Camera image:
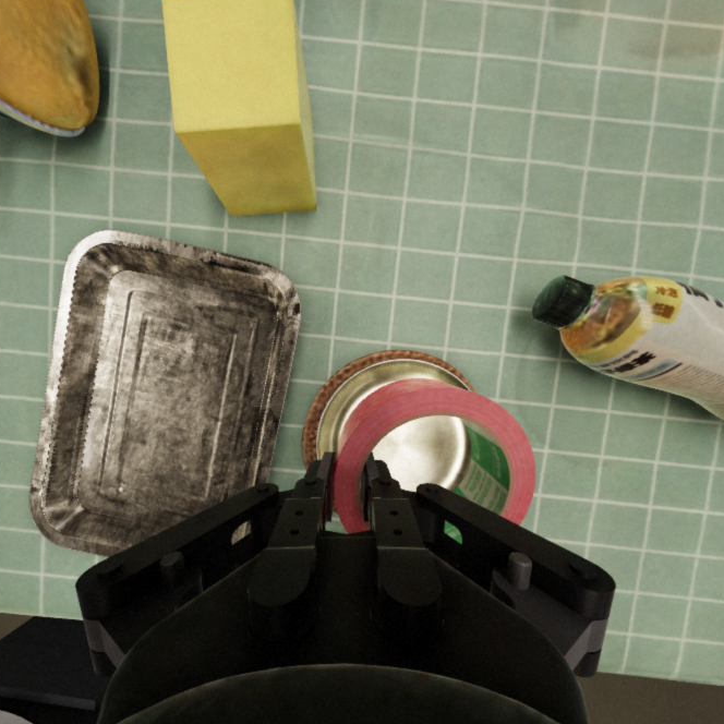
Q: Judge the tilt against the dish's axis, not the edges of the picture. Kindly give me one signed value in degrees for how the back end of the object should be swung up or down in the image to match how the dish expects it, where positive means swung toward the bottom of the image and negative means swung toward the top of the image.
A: -10°

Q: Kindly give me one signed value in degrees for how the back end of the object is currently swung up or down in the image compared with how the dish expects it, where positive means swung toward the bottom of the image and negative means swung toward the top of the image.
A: +10°

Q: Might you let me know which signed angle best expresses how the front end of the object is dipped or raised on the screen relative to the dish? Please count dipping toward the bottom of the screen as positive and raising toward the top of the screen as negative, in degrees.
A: -10°
